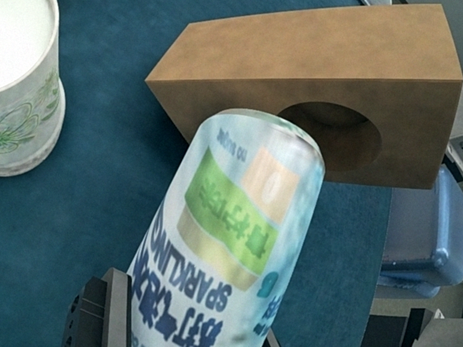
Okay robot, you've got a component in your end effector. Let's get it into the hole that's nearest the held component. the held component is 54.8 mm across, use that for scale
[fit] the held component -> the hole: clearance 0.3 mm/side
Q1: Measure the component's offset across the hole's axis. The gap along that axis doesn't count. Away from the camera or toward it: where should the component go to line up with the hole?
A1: Away from it

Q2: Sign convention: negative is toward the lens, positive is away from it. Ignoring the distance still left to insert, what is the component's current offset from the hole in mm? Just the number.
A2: -14

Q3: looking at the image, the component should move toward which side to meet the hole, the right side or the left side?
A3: the right side

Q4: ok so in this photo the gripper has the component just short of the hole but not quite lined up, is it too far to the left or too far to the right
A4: too far to the left

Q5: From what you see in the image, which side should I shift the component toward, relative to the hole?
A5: The right

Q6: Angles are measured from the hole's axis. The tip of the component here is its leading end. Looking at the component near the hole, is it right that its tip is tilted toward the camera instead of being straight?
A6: Yes
